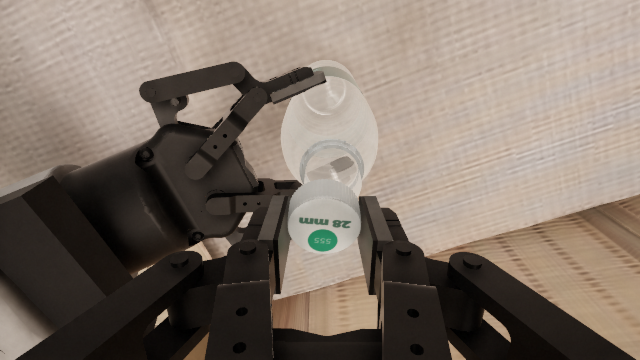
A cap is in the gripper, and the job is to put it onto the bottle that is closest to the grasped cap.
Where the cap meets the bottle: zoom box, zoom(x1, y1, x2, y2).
zoom(230, 120, 390, 280)
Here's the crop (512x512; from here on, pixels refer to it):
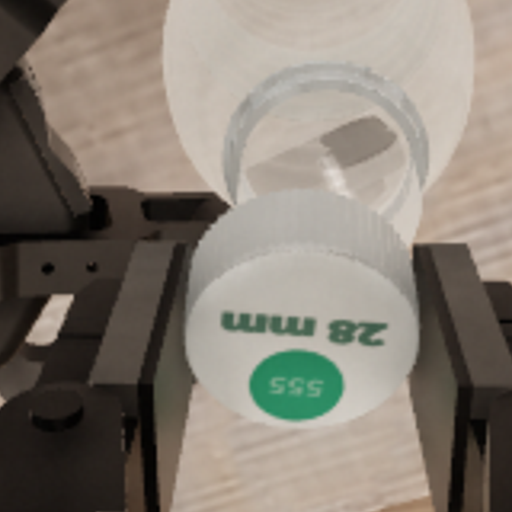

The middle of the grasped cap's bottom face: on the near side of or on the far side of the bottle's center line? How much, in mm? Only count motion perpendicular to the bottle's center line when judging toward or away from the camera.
Far side, 7.6 mm

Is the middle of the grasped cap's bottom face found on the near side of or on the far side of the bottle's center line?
Far side

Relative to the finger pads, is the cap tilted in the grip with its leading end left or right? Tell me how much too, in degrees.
0°

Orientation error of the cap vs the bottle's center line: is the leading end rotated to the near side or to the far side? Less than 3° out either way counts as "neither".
Near side

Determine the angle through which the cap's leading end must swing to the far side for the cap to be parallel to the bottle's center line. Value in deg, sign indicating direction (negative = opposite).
7
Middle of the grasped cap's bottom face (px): [301, 282]
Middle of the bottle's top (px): [329, 208]
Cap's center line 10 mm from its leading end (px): [302, 329]
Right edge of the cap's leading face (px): [414, 277]
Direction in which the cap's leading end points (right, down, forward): [0.00, -0.53, 0.85]
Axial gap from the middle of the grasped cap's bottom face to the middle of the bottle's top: 7.4 mm
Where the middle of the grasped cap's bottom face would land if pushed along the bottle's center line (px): [300, 256]
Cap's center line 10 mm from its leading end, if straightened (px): [301, 321]
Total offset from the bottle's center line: 8.7 mm
